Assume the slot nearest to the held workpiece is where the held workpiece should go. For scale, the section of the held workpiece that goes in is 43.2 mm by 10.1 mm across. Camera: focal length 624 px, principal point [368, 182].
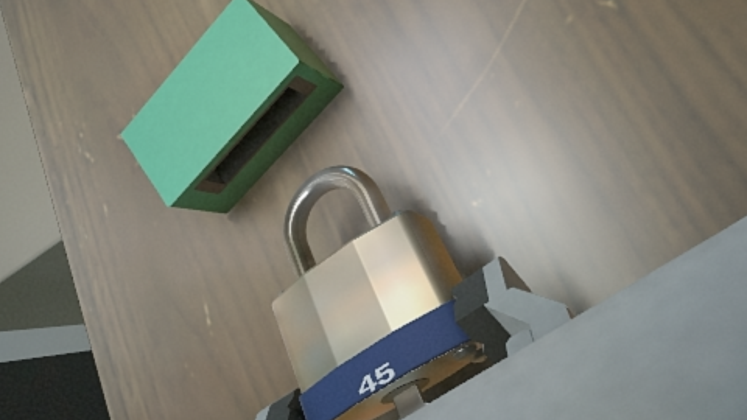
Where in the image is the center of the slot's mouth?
[255, 137]
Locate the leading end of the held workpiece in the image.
[313, 177]
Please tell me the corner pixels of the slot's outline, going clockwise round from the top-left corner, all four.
[288, 86], [306, 95], [225, 184], [204, 180]
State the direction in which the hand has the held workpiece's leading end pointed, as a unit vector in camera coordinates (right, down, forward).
[-0.38, -0.78, 0.50]
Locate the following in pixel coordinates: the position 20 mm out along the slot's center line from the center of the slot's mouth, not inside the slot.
[286, 178]
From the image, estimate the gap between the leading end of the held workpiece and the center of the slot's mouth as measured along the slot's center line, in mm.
29.8
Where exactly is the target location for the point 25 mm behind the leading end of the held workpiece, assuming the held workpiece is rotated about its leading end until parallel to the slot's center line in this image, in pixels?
[359, 235]
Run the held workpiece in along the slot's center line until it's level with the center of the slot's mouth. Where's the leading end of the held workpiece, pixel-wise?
[263, 114]
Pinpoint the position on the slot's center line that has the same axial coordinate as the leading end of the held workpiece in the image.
[303, 199]
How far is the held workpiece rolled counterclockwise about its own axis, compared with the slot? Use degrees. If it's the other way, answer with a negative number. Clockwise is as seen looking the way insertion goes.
0
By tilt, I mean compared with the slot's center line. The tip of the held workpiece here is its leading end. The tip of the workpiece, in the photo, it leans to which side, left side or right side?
right
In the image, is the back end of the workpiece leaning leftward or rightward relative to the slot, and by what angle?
Leftward, 13°
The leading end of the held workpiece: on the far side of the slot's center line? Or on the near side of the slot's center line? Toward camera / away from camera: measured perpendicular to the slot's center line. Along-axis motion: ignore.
Near side
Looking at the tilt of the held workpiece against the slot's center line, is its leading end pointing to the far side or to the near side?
Far side
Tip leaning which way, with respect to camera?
Away from the camera.
